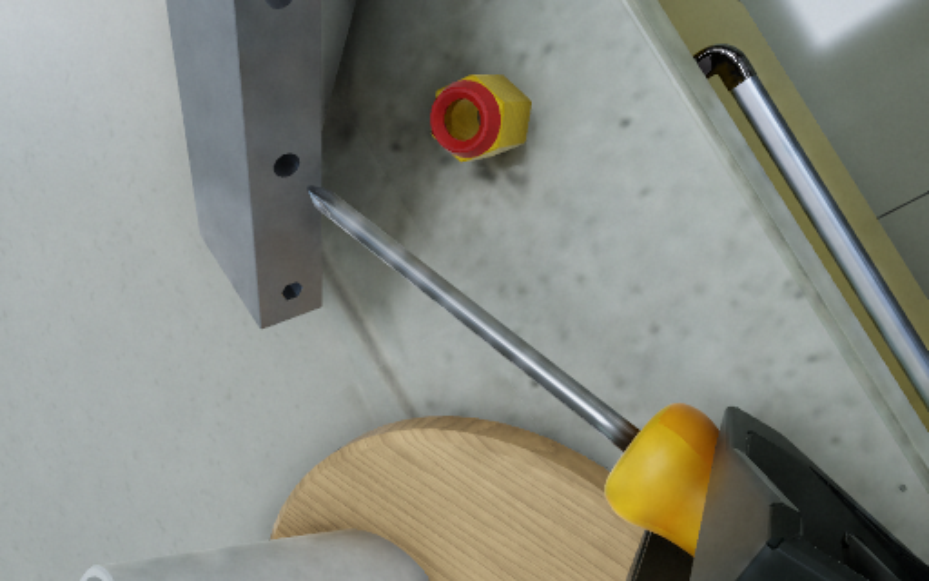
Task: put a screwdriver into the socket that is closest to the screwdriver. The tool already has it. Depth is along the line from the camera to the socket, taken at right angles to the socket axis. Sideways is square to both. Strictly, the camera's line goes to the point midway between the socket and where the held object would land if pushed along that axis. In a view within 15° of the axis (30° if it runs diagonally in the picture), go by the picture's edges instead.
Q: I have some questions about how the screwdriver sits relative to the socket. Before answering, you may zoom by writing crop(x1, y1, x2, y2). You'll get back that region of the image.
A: crop(220, 100, 410, 290)
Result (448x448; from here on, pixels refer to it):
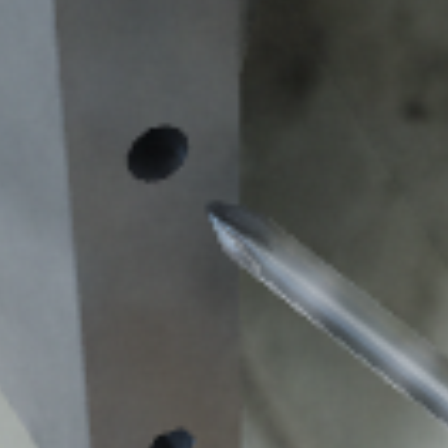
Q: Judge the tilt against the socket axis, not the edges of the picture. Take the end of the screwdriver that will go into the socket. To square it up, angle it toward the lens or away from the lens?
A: Away from the lens
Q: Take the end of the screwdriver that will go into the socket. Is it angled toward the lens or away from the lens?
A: Toward the lens
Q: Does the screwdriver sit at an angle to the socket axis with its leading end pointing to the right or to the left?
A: Left
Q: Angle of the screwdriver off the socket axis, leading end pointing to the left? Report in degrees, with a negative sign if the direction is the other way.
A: +11
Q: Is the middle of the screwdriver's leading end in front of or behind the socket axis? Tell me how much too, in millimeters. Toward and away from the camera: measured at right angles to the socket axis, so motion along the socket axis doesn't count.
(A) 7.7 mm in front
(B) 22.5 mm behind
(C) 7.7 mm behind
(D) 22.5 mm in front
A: C
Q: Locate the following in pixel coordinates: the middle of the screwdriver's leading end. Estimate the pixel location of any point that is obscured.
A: (208, 205)
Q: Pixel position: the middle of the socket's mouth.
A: (158, 154)
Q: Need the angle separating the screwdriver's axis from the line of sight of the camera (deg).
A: 54
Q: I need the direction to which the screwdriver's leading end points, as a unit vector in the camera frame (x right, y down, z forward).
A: [-0.73, -0.56, 0.39]
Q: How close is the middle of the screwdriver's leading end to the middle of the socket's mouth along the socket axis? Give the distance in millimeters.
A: 2.7 mm
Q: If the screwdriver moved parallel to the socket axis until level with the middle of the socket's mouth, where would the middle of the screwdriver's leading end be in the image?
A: (197, 191)
